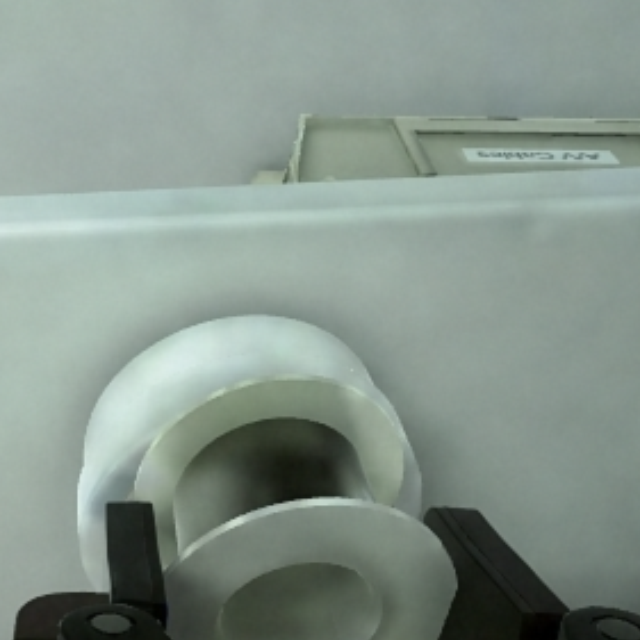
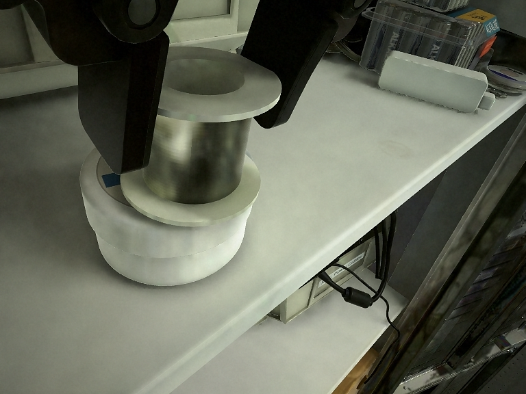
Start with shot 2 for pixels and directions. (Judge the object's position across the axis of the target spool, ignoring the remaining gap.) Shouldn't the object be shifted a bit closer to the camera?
No
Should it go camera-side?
No.
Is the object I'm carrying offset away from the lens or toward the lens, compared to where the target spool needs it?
It's offset toward the lens.
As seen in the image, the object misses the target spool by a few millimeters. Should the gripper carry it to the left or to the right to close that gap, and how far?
To the left, 6.2 mm
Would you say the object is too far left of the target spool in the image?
No
